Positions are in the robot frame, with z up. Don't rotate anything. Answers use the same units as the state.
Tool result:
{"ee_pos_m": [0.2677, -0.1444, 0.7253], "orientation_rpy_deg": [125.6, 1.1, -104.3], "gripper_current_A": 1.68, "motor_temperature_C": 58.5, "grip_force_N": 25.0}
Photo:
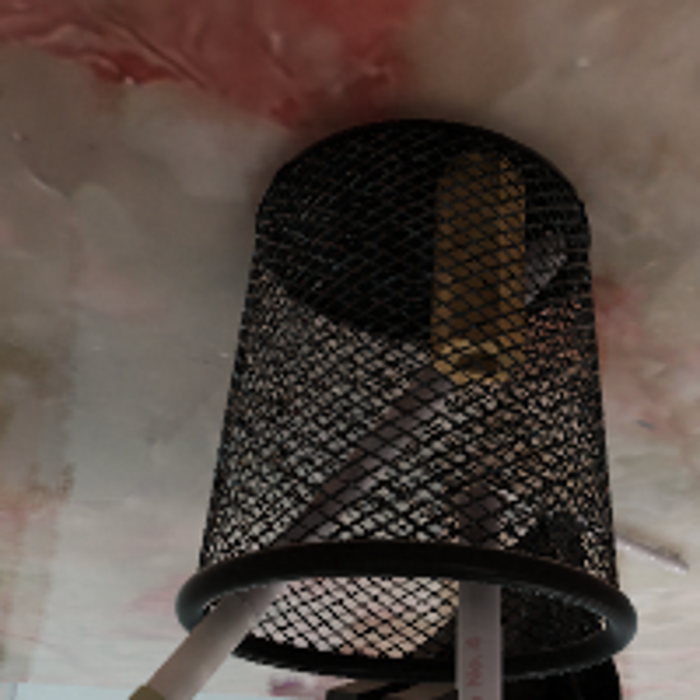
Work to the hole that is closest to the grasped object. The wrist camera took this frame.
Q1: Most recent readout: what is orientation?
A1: [125.6, 1.1, -104.3]
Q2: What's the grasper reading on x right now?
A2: 0.2677 m
